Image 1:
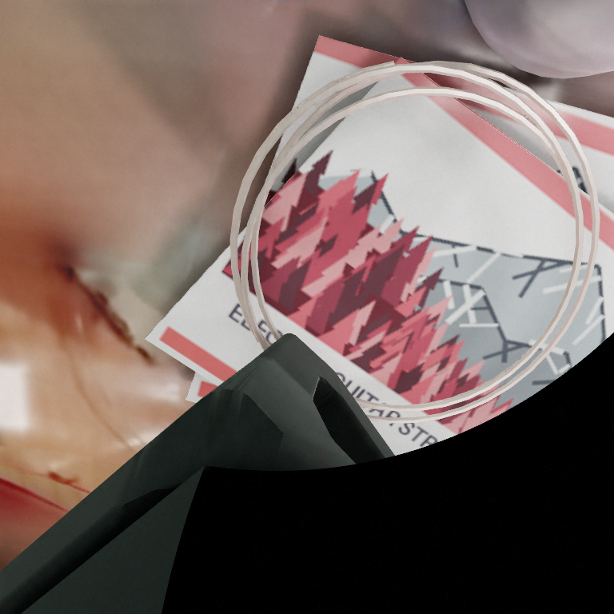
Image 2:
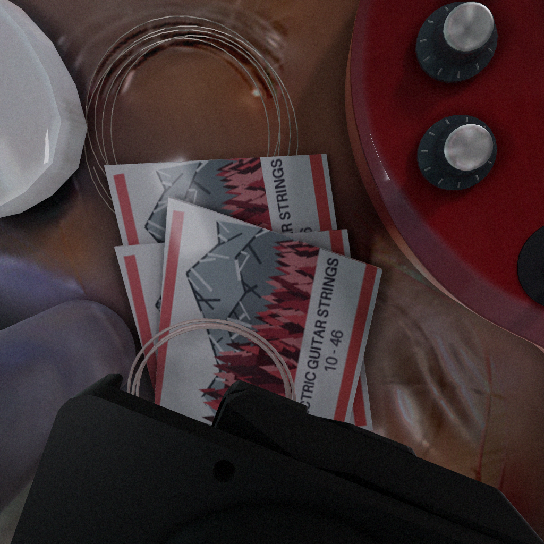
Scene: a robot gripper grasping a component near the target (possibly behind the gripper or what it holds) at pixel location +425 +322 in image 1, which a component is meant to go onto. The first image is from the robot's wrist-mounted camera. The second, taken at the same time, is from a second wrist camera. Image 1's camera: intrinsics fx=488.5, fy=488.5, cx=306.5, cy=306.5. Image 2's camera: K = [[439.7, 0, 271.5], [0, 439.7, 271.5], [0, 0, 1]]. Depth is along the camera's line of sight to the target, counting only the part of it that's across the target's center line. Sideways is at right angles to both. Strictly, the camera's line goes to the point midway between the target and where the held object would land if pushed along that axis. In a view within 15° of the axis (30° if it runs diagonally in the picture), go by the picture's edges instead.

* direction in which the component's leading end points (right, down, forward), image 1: [0.03, -0.35, 0.93]

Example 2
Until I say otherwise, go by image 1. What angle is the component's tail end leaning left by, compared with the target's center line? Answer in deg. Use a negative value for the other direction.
-1

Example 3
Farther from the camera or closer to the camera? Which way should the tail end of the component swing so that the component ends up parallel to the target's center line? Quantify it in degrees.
1 degree closer

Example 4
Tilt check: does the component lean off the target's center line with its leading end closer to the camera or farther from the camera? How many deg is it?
1 degree closer
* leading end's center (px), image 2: (208, 400)
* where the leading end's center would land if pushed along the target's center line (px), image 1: (394, 229)
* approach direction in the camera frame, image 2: [0.08, -0.18, 0.98]

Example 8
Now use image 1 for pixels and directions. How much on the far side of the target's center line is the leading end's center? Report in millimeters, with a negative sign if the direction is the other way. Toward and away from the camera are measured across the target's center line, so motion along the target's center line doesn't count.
-25.4

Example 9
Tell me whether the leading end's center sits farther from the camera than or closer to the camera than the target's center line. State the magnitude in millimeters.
25.4 mm closer
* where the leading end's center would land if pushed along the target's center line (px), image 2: (220, 375)
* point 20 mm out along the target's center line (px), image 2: (251, 352)
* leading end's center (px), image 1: (410, 255)
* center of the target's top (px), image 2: (257, 337)
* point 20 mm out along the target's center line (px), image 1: (441, 356)

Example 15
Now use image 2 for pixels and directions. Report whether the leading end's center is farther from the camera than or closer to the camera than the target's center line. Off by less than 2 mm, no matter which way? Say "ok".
farther

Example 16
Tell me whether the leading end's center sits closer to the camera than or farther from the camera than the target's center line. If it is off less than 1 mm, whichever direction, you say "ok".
farther
